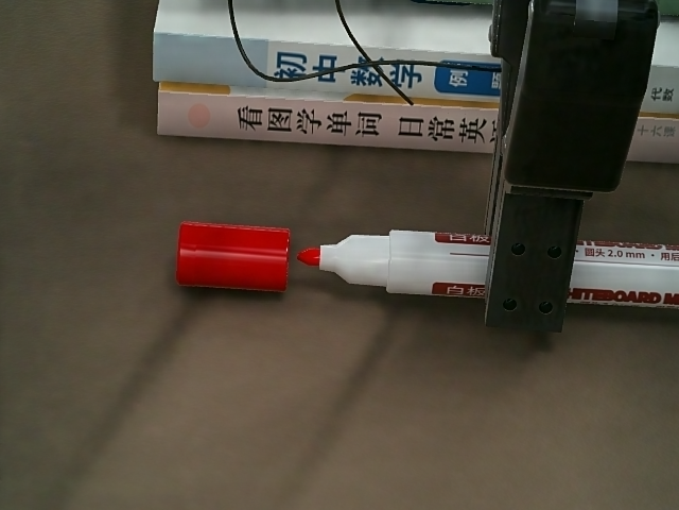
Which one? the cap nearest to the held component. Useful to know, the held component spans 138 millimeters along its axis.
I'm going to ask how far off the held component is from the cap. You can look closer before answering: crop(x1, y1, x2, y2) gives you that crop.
crop(260, 160, 420, 320)
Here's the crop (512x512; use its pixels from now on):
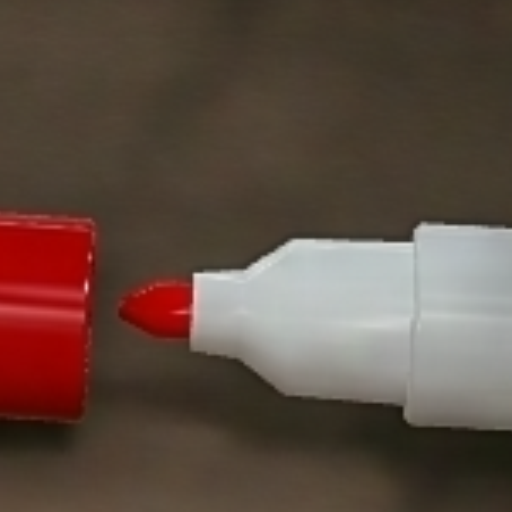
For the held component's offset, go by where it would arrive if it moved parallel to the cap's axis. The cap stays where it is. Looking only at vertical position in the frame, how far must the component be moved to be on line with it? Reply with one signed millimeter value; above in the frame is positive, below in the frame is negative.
-1.3 mm
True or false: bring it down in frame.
True
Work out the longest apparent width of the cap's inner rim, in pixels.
167
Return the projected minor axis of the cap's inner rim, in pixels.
1
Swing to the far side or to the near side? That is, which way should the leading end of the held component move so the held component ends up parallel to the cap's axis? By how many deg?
0.6 degrees to the near side
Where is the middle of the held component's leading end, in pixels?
(120, 307)
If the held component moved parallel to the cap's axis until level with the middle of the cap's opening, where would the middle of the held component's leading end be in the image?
(90, 305)
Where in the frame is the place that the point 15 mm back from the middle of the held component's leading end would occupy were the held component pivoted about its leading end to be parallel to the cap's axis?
(300, 319)
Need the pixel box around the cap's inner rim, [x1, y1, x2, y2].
[84, 238, 95, 404]
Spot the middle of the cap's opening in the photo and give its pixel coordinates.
(89, 321)
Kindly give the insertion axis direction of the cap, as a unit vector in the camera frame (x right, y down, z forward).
[-1.00, -0.07, -0.02]
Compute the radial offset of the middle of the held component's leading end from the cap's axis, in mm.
1.6
